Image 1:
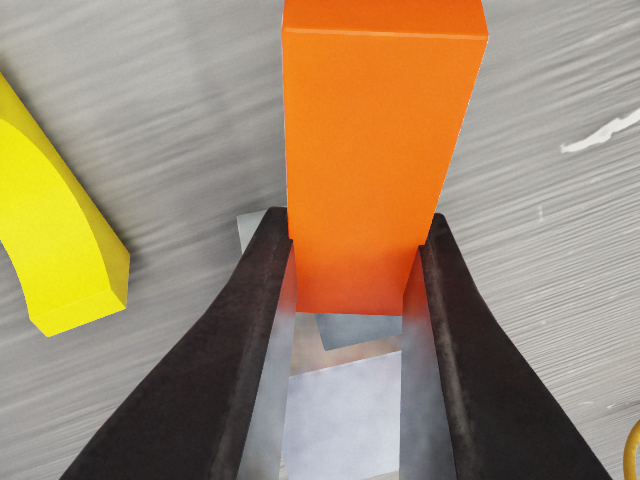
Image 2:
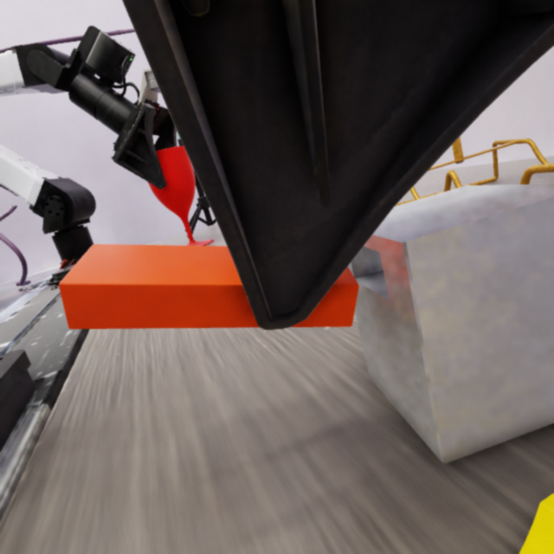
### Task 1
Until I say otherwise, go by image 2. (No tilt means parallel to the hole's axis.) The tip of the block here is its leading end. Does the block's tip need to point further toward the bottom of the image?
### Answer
No

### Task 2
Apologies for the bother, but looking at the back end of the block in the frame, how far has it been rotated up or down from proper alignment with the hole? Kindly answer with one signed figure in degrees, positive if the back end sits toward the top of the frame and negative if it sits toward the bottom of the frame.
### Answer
+17.1°

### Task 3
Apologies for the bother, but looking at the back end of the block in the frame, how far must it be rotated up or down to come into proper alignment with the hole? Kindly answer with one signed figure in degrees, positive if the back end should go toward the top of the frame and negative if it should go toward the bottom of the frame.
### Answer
-17.1°

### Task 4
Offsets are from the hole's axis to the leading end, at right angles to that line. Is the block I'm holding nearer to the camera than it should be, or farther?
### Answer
It's nearer than it should be.

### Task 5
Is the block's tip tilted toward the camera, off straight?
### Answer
No.

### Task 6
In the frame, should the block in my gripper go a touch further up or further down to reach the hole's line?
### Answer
up

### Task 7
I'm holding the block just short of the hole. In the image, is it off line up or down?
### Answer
down
